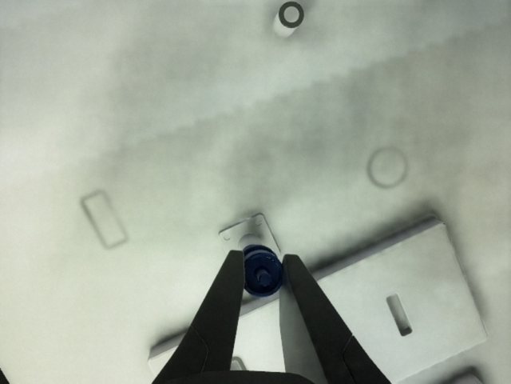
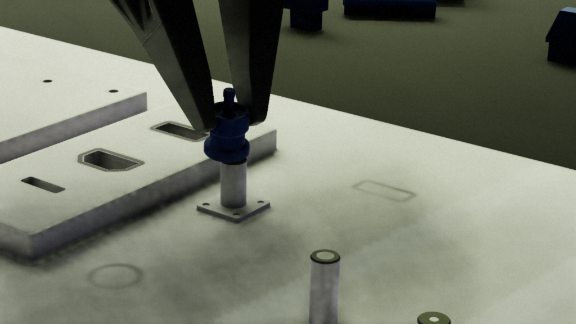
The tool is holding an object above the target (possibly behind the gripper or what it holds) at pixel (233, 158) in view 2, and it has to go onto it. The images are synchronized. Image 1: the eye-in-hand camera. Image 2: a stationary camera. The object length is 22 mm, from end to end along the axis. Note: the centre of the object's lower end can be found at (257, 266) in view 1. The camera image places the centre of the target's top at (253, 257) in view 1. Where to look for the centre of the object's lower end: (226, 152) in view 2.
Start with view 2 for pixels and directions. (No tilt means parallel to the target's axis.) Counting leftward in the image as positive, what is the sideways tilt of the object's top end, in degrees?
-3°

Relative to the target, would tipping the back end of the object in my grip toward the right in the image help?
No

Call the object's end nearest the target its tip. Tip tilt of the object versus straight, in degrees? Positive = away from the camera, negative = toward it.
+8°

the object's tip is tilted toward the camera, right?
no

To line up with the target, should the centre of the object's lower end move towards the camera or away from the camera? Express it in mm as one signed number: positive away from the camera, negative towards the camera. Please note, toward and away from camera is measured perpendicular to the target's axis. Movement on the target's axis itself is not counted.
-2

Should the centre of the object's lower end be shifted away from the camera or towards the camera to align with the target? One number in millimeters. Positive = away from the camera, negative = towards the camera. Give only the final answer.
-2
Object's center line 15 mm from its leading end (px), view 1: (262, 275)
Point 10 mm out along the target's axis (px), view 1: (255, 266)
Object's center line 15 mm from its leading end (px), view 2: (228, 109)
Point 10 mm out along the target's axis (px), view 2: (233, 128)
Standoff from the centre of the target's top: 1 mm
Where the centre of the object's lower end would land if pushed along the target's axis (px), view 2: (226, 156)
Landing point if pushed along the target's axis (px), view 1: (256, 265)
